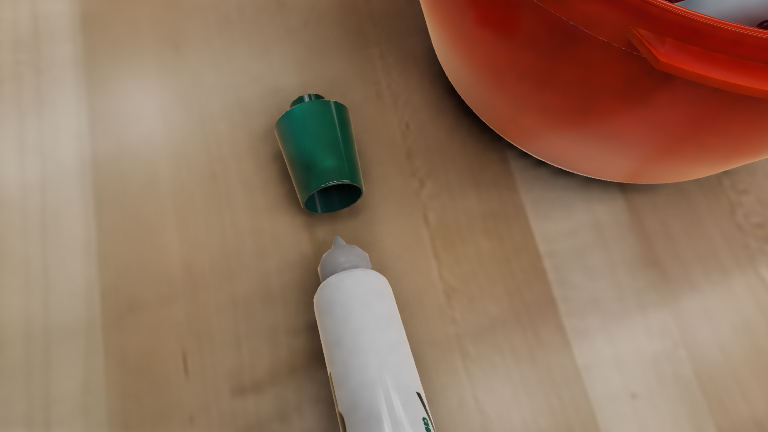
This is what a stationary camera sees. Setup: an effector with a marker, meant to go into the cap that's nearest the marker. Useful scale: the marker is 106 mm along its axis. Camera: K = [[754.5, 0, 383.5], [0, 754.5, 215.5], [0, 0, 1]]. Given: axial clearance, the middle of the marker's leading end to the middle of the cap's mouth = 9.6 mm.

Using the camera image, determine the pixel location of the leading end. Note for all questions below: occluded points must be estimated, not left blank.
(336, 237)

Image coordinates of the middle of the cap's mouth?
(333, 198)

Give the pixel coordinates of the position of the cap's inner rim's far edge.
(336, 210)

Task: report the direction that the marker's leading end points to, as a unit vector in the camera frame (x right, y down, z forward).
[-0.24, -0.75, 0.61]

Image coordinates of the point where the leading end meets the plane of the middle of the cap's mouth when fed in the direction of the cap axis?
(327, 201)

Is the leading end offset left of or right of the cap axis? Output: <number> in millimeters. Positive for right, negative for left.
-1.6

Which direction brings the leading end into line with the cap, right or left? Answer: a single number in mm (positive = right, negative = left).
+1.6

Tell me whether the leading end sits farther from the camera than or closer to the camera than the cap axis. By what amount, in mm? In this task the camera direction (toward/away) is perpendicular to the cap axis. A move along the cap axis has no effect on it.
Farther, 0.5 mm

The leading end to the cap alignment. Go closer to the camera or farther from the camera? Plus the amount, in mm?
Closer, 0.5 mm

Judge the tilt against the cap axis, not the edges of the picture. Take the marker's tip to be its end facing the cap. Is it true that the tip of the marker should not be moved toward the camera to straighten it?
No

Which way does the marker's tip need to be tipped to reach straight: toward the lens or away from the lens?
Toward the lens, by 13.9°.
